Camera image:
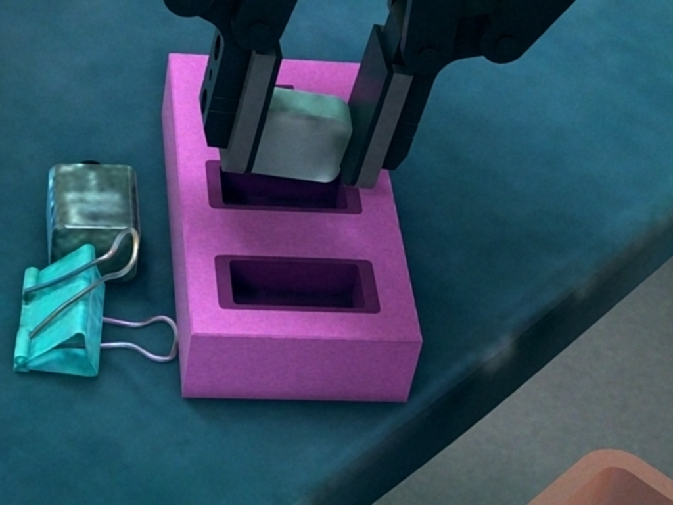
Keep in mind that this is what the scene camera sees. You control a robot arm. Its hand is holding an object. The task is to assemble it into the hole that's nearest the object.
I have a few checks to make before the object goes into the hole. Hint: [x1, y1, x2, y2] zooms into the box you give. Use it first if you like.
[170, 10, 430, 270]
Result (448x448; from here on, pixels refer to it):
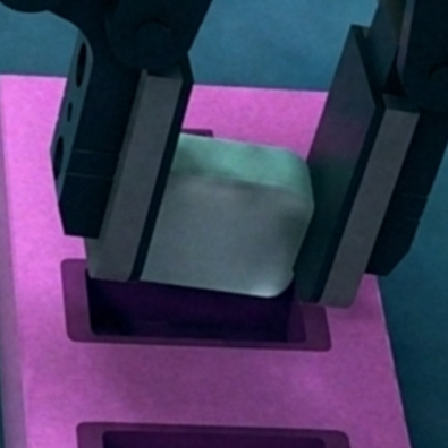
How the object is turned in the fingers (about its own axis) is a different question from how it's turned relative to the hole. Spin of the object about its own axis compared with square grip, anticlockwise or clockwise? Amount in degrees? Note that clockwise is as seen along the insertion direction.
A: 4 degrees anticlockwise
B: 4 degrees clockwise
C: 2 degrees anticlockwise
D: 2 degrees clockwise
D
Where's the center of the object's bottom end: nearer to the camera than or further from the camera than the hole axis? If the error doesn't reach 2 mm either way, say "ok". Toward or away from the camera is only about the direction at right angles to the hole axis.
further
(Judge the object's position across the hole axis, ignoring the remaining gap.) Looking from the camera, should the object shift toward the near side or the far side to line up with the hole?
Near side
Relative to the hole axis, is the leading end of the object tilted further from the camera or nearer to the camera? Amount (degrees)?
nearer, 1 degree
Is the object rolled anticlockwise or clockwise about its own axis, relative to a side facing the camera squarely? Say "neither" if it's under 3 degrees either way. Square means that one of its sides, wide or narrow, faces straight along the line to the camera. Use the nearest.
anticlockwise
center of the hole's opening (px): [195, 304]
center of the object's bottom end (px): [198, 267]
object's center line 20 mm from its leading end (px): [229, 166]
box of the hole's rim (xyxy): [84, 265, 307, 343]
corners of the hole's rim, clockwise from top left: [84, 265], [296, 275], [307, 343], [91, 334]
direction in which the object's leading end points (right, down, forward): [-0.25, 0.72, 0.65]
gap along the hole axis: 4 mm
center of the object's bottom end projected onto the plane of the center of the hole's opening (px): [194, 285]
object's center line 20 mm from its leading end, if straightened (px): [216, 164]
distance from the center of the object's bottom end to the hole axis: 4 mm
